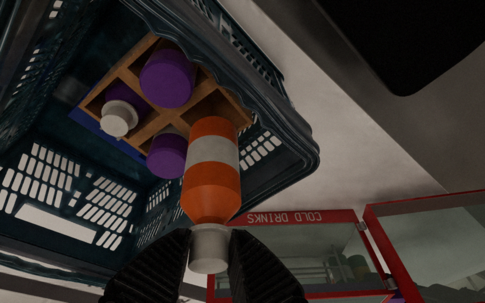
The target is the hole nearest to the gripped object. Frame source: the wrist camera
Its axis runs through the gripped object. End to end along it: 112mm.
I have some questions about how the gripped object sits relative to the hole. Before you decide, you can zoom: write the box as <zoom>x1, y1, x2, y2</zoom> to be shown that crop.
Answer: <zoom>80, 33, 350, 303</zoom>
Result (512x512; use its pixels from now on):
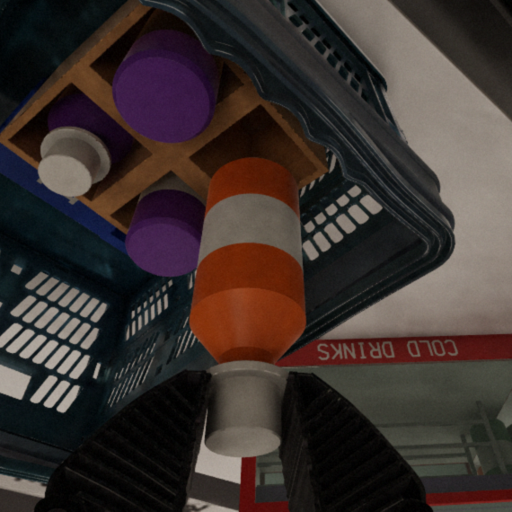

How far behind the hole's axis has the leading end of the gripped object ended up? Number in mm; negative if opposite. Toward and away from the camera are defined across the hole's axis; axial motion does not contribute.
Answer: -3

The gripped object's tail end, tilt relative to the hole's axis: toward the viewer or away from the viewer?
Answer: Away

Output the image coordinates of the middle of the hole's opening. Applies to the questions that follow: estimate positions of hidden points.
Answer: (254,163)

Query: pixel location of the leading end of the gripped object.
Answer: (254,189)

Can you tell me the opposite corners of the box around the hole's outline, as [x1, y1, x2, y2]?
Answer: [187, 103, 318, 214]

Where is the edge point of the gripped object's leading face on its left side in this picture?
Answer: (211,187)

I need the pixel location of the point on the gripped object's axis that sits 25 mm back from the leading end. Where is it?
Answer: (252,228)

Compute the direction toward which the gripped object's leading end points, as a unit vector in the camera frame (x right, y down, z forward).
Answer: [-0.05, -0.70, 0.71]

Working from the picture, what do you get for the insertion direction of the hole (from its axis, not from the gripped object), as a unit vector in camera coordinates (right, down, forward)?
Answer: [-0.06, -0.63, 0.77]

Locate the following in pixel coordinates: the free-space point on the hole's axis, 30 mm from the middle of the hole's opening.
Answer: (252,198)

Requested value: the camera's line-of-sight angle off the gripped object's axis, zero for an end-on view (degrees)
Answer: 40

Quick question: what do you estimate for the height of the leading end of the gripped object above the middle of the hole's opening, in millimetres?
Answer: 27

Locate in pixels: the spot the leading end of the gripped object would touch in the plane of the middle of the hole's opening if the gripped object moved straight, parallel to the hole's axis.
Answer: (255,157)

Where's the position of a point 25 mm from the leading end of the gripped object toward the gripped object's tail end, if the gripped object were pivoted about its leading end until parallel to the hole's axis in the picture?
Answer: (252,224)
